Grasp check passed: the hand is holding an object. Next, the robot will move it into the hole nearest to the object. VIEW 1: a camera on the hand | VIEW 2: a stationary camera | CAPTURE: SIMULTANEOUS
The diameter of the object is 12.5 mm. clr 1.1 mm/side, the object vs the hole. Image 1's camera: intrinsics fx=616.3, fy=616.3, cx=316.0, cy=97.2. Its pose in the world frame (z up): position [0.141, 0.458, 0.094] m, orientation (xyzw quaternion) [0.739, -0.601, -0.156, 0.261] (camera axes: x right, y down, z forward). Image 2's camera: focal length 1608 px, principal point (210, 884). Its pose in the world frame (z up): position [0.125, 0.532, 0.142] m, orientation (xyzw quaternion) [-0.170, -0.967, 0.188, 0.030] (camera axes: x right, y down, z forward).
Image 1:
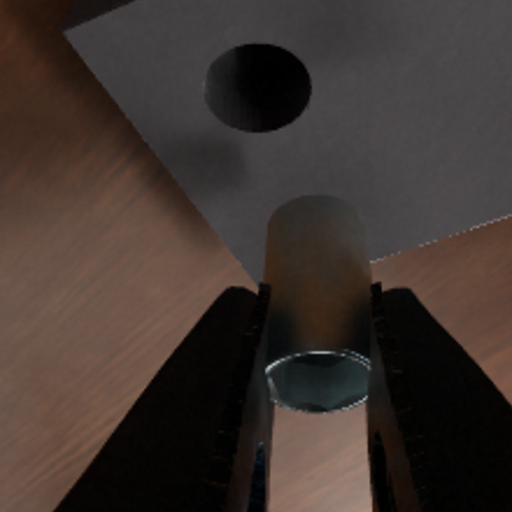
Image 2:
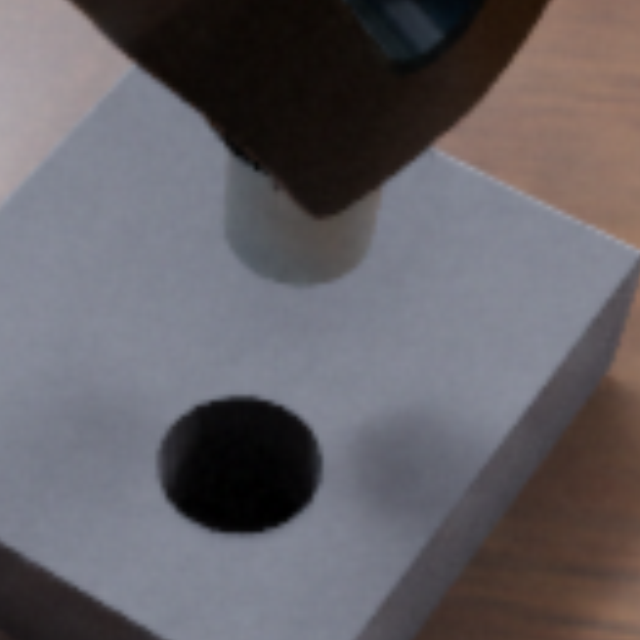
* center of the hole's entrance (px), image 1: (257, 90)
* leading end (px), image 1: (316, 226)
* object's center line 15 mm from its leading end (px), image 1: (318, 334)
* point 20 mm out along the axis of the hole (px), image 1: (258, 192)
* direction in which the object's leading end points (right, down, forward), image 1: [-0.01, -0.59, 0.81]
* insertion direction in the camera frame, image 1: [-0.08, -0.57, 0.81]
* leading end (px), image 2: (297, 228)
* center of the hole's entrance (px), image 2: (239, 464)
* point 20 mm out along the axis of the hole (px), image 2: (242, 304)
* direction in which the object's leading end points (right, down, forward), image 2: [-0.05, 0.33, 0.94]
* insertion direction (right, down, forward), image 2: [0.01, 0.37, 0.93]
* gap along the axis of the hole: 16.4 mm
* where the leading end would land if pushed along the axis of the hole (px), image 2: (289, 363)
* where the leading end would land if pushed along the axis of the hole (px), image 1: (307, 144)
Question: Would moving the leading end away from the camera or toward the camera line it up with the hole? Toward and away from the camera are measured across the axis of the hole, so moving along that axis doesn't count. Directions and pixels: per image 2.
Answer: toward
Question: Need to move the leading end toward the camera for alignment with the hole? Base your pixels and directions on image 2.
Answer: yes
